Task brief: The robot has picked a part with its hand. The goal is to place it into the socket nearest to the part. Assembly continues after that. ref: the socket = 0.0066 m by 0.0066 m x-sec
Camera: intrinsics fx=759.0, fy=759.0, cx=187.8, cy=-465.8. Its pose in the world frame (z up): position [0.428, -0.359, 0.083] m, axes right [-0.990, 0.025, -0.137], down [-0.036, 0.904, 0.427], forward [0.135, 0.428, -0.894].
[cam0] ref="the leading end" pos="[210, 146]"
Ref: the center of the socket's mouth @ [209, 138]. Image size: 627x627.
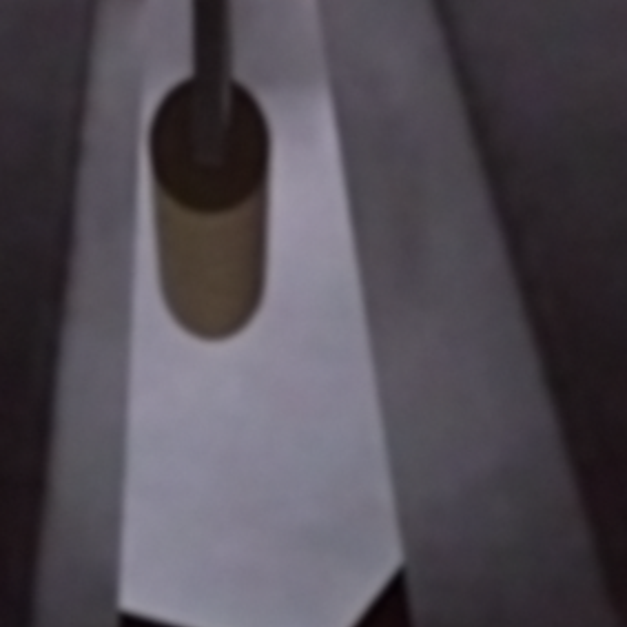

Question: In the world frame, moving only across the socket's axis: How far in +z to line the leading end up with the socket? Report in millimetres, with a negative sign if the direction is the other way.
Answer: -2.0
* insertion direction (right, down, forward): [0.02, 0.90, 0.43]
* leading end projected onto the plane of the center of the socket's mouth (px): [210, 151]
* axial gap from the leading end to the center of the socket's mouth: 1.7 mm
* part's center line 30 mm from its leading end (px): [210, 45]
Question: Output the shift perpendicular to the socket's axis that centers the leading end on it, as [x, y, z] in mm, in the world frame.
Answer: [0.5, 0.0, -2.0]
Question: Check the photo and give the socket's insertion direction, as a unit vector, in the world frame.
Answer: [0.00, 1.00, 0.00]
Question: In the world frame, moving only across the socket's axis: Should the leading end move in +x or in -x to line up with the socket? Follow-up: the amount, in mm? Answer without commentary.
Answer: +x, 0.5 mm
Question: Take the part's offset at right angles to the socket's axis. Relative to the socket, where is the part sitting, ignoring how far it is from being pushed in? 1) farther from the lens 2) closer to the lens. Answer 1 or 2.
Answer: 2
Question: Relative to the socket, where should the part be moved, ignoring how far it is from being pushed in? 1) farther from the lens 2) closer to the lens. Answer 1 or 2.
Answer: 1
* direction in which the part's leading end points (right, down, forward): [0.01, 0.90, 0.44]
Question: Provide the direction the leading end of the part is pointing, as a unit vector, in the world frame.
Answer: [0.01, 1.00, -0.02]
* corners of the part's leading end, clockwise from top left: [197, 126], [227, 130], [224, 167], [192, 161]
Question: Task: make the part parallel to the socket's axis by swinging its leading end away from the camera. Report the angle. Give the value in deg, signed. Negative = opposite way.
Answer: -1
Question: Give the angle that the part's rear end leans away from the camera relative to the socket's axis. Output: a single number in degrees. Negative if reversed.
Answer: -1
